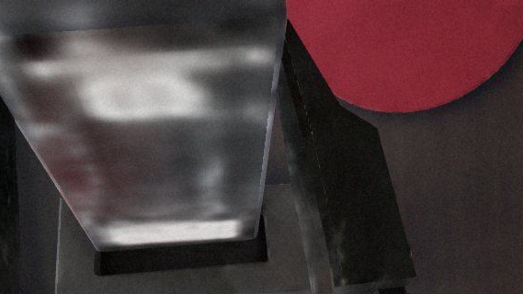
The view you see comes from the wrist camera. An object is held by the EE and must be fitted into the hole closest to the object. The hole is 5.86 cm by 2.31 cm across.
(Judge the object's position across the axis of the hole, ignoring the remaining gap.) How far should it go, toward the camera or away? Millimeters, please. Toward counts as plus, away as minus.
+4.6 mm

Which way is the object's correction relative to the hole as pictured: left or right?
Right
